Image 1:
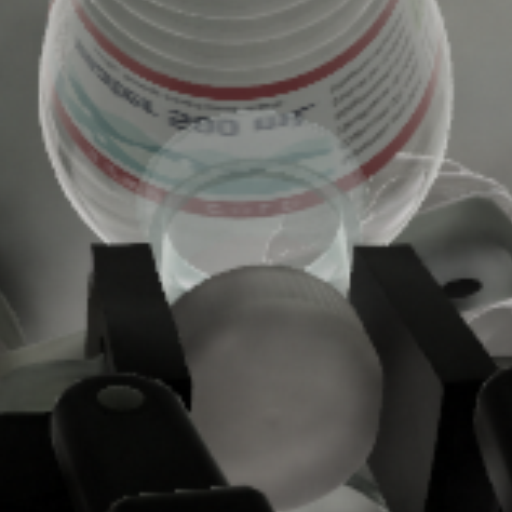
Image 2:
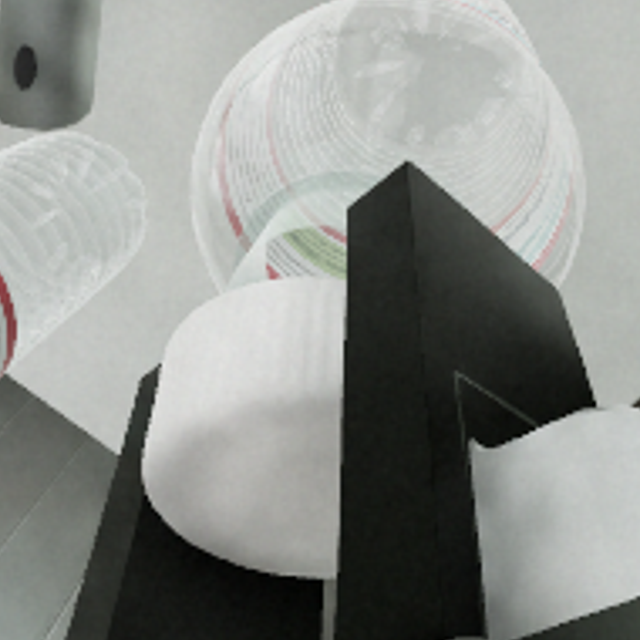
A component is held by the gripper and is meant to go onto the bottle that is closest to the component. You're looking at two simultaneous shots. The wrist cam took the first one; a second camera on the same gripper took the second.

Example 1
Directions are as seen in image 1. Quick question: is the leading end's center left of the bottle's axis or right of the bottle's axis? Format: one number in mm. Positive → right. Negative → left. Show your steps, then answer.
Leading end at (255, 372), bottle at (254, 251)
Gap along the axis ≈ 22.1 mm
Pushed straight on, it lands at (249, 250)
Its miss has a component of 4.9 px left
Scale that way ≈ 7.69 px/mm
Offset = 4.9 / 7.69 = 0.6 mm
Answer: -0.6
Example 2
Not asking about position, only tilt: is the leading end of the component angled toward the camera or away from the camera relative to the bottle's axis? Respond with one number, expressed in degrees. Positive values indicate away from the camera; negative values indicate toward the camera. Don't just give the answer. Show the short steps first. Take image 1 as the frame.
Leading end at (255, 372)
10 mm back along its center line: (271, 412)
If it were straight, that would be at (257, 436)
The difference has a component of 18.4 px toward the camera
At about 5.99 px/mm, that's 18.4 / 5.99 = 3.1 mm
Its tail end leans asin(3.1 / 10) = 18° that way, so its leading end points away from the camera
Answer: 18
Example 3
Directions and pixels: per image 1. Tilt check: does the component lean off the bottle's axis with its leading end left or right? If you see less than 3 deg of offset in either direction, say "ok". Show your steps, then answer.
Leading end at (255, 372)
10 mm back along its center line: (271, 412)
If it were straight, that would be at (257, 436)
The difference has a component of 14.3 px right
At about 8.9 px/mm, that's 14.3 / 8.9 = 1.6 mm
Its tail end leans asin(1.6 / 10) = 9° that way, so its leading end points left
Answer: Left
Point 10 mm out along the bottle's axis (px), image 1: (257, 303)
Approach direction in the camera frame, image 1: [0.14, -0.61, 0.78]
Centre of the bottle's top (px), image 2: (346, 286)
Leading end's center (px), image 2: (313, 387)
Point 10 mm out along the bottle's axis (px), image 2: (331, 326)
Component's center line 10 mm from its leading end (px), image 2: (307, 487)
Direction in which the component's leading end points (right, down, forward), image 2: [0.05, -0.61, 0.79]
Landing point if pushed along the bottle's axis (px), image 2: (351, 283)
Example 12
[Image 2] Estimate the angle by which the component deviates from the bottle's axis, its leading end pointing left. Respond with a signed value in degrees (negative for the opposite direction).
14
